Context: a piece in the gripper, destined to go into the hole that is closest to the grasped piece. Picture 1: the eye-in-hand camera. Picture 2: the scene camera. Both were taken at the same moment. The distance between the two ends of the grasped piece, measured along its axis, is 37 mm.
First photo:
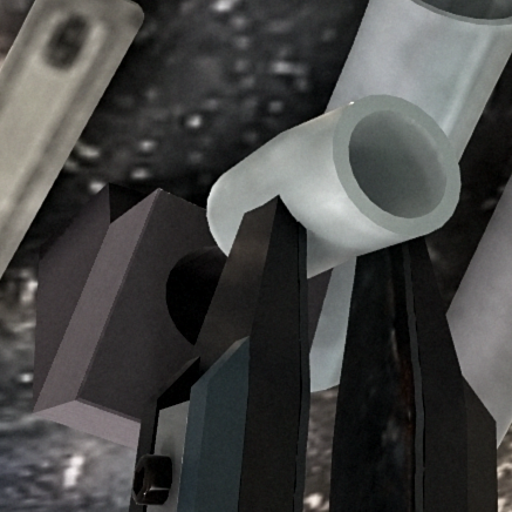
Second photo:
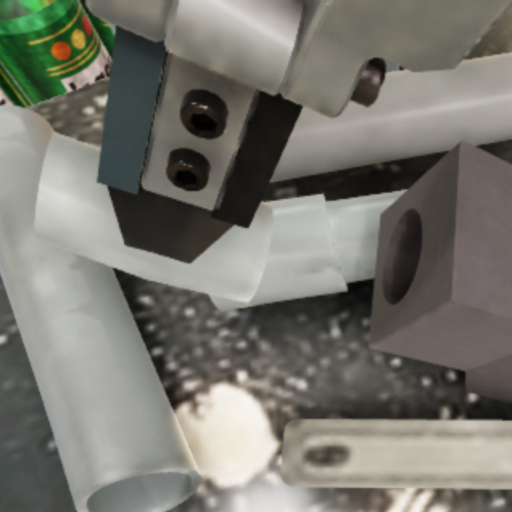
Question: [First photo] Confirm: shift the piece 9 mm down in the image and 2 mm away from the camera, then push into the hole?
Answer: Yes. It's already straight, so go ahead.
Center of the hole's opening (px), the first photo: [228, 302]
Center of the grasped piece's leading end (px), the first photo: [272, 222]
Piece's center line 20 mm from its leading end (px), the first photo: [334, 193]
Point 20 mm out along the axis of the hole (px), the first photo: [277, 282]
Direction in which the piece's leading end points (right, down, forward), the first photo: [-0.52, 0.33, 0.79]
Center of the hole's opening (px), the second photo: [401, 256]
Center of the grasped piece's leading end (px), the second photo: [257, 253]
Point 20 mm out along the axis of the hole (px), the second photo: [320, 228]
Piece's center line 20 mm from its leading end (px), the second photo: [152, 219]
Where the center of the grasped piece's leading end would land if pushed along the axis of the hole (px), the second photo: [390, 293]
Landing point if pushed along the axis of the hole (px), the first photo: [196, 262]
